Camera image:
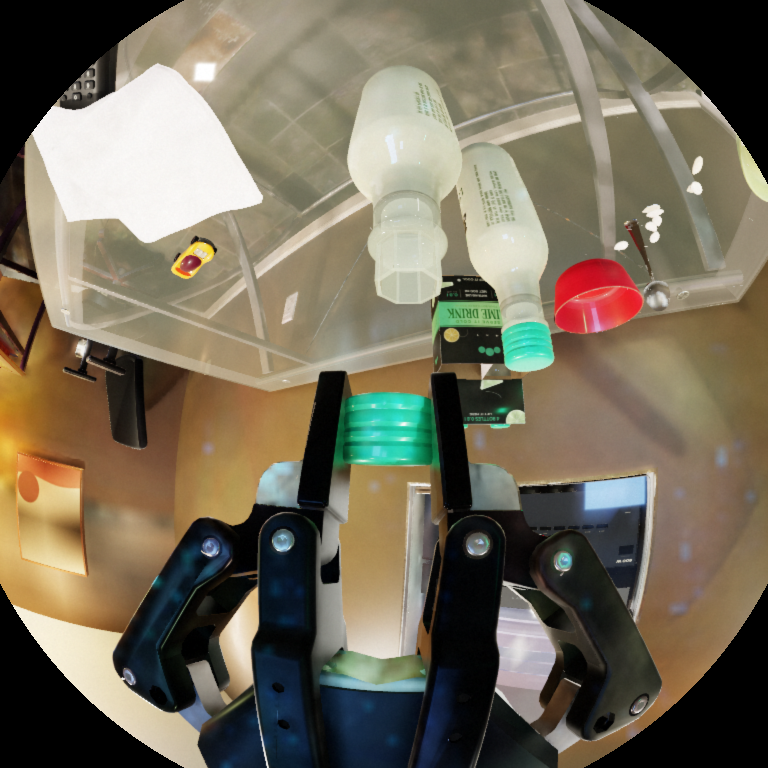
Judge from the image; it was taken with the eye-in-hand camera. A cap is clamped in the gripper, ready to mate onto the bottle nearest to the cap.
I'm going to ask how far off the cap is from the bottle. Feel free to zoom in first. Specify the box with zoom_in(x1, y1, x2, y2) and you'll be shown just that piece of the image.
zoom_in(260, 200, 580, 520)
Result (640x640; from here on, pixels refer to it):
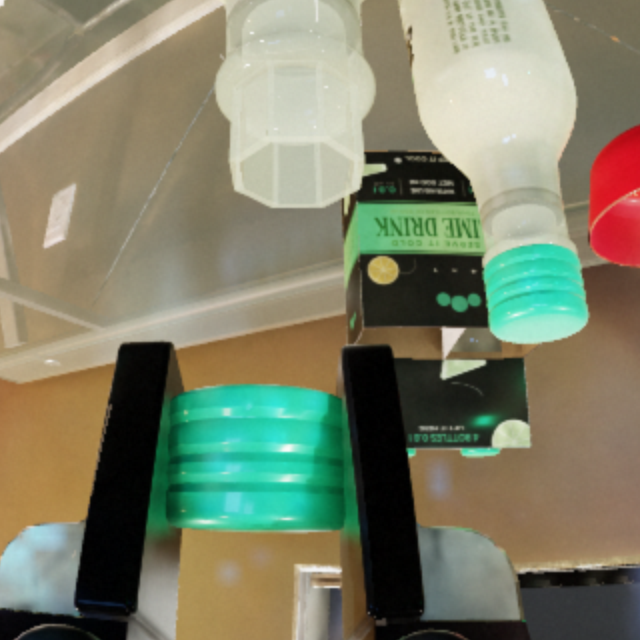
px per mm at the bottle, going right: 6.9
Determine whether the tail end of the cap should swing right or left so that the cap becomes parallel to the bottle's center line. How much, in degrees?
0°
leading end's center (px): x=258, y=403
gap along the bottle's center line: 31.7 mm
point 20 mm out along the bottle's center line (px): x=298, y=301
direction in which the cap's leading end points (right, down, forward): [0.02, -0.96, 0.26]
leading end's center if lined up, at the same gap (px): x=298, y=389
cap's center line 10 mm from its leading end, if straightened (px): x=257, y=474
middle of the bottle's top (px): x=297, y=174
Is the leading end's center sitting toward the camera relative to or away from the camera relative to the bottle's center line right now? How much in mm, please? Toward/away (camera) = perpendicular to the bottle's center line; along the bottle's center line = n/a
9.3 mm away
